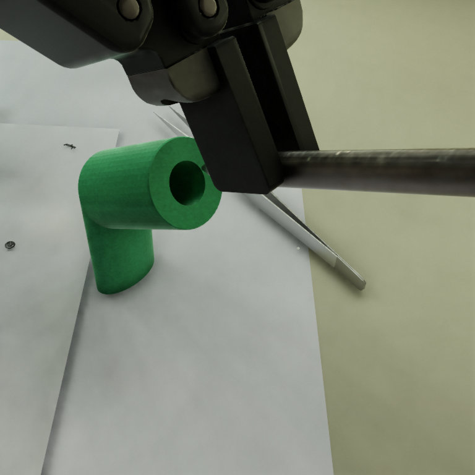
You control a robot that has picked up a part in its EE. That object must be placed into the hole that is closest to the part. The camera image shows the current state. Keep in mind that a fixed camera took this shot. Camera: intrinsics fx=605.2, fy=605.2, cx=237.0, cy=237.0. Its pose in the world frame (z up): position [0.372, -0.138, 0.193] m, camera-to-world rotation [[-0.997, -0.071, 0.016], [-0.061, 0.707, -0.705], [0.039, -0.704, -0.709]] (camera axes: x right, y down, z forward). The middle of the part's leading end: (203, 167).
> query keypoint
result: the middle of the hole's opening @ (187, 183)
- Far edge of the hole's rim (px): (205, 181)
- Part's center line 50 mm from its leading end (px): (326, 170)
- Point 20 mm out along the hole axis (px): (228, 179)
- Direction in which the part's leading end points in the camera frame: [-0.63, -0.10, 0.77]
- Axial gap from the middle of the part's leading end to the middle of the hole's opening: 12.3 mm
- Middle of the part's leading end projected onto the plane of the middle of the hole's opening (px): (178, 170)
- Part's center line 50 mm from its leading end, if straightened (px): (333, 153)
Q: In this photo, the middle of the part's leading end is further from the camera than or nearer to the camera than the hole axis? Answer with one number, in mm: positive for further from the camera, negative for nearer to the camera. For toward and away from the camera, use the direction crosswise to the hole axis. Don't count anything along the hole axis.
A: -3.0
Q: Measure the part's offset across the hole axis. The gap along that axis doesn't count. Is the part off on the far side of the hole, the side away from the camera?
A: No
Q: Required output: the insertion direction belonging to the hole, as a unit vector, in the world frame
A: [0.68, -0.50, -0.54]
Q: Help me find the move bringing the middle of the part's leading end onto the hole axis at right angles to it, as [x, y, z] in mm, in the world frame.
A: [-2.9, 0.8, -4.3]
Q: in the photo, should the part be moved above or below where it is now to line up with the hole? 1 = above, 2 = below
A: 2
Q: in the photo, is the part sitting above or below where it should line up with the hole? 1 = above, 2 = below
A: 1
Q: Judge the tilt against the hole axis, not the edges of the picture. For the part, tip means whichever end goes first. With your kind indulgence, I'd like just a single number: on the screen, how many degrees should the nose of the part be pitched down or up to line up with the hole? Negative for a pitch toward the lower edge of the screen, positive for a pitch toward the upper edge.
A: -4°
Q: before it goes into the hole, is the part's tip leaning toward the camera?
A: no
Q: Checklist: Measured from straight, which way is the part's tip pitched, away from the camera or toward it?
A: The tip is pitched 4° away from the camera.
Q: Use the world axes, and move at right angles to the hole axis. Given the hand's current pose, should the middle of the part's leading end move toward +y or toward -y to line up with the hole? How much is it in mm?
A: +y, 0.8 mm
